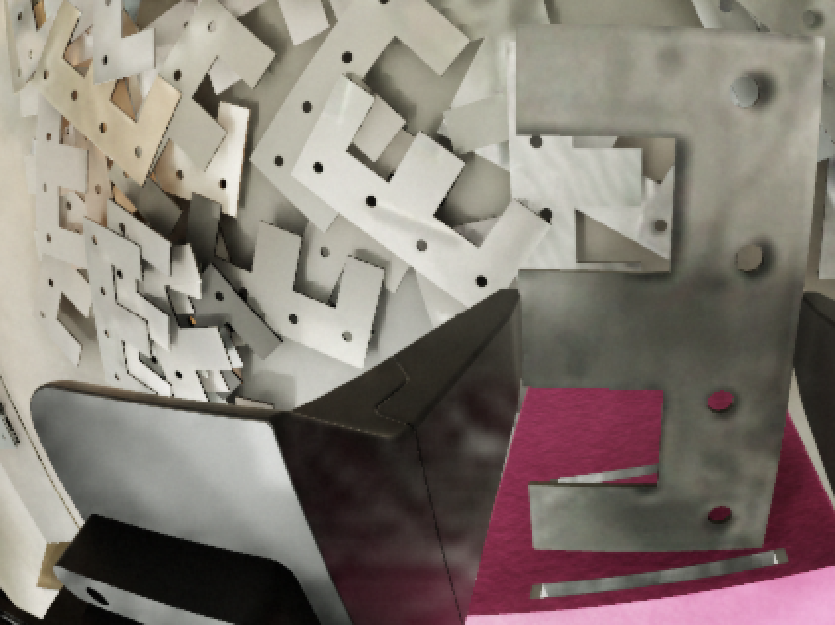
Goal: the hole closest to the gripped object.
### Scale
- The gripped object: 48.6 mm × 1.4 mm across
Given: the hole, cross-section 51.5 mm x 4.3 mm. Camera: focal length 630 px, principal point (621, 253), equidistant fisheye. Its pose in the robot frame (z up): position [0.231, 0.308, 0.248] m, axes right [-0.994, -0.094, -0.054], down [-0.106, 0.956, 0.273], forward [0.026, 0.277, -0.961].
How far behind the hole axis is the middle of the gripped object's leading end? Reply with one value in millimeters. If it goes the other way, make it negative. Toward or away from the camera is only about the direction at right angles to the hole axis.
1.6
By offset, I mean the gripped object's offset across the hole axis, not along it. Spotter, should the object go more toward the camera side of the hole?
Yes
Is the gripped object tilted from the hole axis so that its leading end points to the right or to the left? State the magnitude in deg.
Left, 12°
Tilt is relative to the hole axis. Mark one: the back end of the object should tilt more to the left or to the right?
left
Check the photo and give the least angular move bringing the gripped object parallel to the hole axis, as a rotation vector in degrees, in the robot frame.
[1, 0, 12]
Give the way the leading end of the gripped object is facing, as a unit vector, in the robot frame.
[-0.07, 1.00, -0.02]
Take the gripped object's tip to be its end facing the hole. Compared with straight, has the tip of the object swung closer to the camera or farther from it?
farther
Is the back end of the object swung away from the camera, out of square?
No
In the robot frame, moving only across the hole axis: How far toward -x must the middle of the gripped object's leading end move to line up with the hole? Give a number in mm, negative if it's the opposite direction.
0.6
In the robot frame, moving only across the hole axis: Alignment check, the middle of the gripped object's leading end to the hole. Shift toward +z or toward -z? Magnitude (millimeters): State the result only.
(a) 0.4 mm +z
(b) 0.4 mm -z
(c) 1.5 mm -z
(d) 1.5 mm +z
d
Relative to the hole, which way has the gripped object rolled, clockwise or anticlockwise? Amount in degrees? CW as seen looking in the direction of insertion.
Anticlockwise, 1°
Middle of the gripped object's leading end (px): (648, 549)
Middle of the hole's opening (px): (657, 577)
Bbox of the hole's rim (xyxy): [540, 550, 777, 597]
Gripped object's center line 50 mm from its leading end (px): (661, 337)
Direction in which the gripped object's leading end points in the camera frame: [-0.02, 0.96, 0.29]
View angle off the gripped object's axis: 46°
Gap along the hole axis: 7.6 mm
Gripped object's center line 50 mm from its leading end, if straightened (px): (601, 338)
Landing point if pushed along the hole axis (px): (654, 573)
